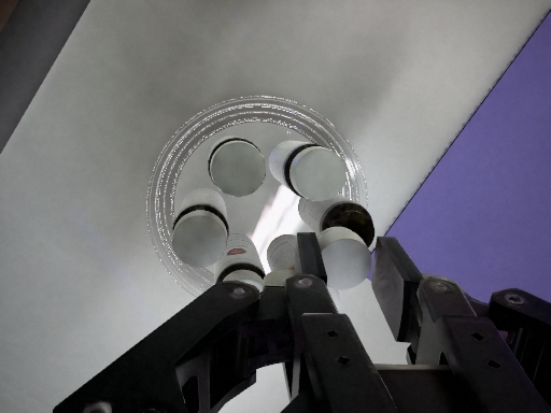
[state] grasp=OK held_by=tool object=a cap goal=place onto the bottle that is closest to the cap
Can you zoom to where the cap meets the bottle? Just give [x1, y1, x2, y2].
[250, 150, 410, 310]
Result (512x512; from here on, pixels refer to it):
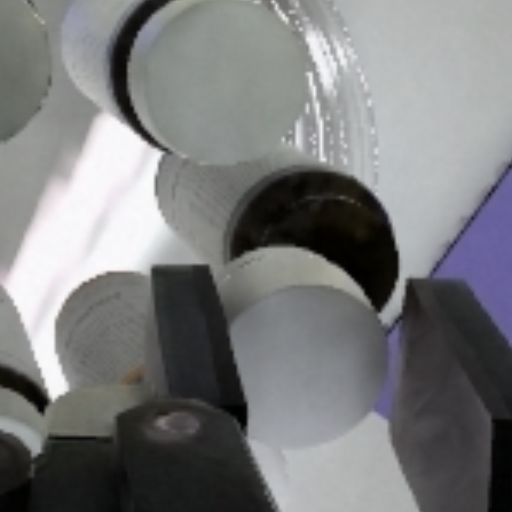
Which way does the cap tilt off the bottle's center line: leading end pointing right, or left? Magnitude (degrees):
Right, 1 deg
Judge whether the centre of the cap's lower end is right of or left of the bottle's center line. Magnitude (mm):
Left, 11.5 mm
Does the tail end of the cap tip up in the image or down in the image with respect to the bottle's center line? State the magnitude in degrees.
Down, 8 deg
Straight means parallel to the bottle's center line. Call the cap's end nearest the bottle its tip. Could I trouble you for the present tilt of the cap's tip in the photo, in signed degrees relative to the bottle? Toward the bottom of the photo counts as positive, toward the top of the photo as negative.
-8°
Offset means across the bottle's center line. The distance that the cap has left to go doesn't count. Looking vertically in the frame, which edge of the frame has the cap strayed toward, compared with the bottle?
The bottom edge
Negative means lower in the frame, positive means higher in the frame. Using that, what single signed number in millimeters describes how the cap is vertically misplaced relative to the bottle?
-3.7 mm
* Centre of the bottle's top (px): (333, 269)
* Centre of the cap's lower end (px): (274, 323)
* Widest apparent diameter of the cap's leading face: 166 px
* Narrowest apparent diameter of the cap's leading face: 148 px
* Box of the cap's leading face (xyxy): [193, 245, 354, 398]
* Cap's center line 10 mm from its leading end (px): (294, 356)
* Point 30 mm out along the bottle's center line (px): (414, 328)
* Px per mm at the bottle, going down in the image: 7.3
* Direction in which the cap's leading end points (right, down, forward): [-0.11, -0.30, 0.95]
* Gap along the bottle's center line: 12.5 mm
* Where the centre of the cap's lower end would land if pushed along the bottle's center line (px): (249, 298)
